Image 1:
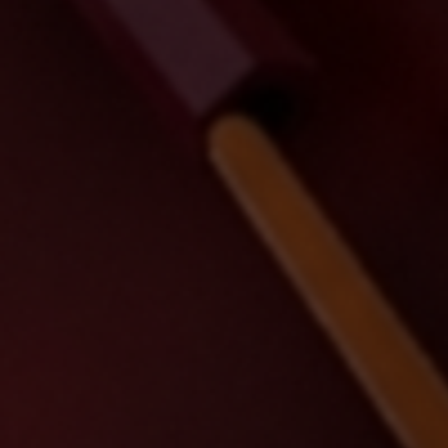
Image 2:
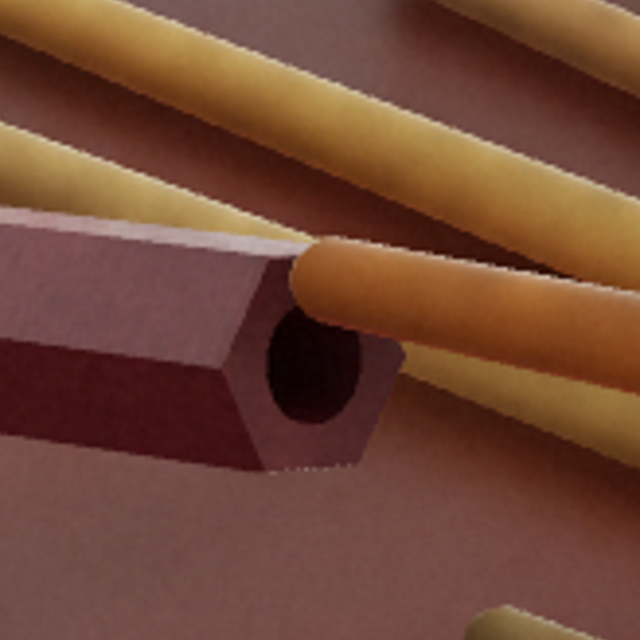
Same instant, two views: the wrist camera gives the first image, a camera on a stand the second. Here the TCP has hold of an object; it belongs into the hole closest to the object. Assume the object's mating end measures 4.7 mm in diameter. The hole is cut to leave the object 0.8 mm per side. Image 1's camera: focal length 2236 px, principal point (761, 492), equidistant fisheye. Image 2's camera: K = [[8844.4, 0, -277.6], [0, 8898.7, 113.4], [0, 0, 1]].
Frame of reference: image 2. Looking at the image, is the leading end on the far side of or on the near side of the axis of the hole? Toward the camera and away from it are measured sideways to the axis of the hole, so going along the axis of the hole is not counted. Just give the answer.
near side

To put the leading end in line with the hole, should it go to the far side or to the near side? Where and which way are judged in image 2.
far side

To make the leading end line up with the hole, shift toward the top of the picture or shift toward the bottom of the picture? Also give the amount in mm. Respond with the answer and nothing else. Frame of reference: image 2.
down, 4.2 mm

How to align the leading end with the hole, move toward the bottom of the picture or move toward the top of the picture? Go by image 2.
down

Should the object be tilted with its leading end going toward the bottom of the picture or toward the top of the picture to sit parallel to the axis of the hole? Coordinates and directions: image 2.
down

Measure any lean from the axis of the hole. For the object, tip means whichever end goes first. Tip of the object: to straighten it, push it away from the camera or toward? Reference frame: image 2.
Toward
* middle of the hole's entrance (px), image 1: (258, 116)
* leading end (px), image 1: (226, 128)
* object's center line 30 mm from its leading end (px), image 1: (418, 405)
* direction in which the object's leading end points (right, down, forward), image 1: [-0.58, -0.75, 0.32]
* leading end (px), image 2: (313, 276)
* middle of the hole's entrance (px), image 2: (314, 361)
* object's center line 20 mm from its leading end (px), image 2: (569, 329)
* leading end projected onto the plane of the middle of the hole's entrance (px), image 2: (285, 272)
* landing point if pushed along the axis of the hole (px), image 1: (213, 112)

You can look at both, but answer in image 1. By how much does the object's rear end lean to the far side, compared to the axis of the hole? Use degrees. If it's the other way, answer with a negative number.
+3

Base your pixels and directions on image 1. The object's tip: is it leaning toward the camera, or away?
toward
